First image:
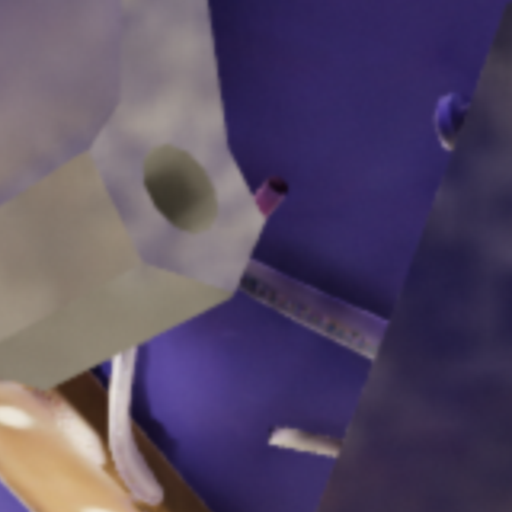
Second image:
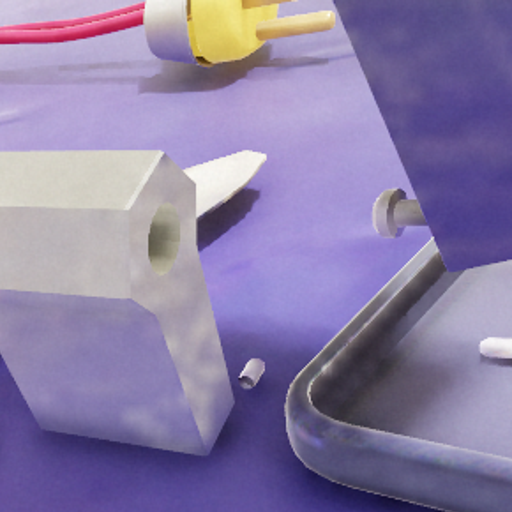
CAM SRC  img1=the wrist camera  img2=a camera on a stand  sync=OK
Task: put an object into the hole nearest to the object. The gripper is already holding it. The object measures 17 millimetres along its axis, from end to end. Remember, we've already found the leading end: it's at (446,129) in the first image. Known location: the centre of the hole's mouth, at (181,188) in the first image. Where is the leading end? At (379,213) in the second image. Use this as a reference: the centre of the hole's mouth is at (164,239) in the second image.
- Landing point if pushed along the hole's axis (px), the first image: (208,265)
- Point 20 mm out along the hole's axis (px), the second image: (320,246)

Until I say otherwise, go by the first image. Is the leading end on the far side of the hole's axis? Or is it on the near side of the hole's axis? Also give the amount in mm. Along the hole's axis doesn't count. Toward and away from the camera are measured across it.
Near side, 2 mm

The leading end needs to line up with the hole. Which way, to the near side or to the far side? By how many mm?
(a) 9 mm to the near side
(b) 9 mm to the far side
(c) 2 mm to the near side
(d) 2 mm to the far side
d

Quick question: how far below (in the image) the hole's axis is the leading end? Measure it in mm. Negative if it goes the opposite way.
7

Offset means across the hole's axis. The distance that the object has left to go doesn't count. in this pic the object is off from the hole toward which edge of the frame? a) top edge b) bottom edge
b

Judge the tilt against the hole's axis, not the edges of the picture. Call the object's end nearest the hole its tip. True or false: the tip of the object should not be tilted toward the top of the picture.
True
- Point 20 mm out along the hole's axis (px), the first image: (337,92)
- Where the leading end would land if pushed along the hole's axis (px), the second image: (142,207)
